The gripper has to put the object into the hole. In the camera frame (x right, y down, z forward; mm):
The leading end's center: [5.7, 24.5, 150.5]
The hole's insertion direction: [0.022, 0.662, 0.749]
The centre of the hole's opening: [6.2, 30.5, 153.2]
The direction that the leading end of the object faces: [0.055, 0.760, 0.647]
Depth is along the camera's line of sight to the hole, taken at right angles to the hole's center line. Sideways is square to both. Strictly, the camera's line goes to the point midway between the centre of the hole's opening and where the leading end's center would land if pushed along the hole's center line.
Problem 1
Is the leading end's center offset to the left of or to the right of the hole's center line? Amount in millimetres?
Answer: 0.5 mm left
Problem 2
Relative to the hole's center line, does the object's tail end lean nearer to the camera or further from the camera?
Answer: further
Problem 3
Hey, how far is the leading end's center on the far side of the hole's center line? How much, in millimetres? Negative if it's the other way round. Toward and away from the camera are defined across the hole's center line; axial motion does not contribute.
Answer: 2.7
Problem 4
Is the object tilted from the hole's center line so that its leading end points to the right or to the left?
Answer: right
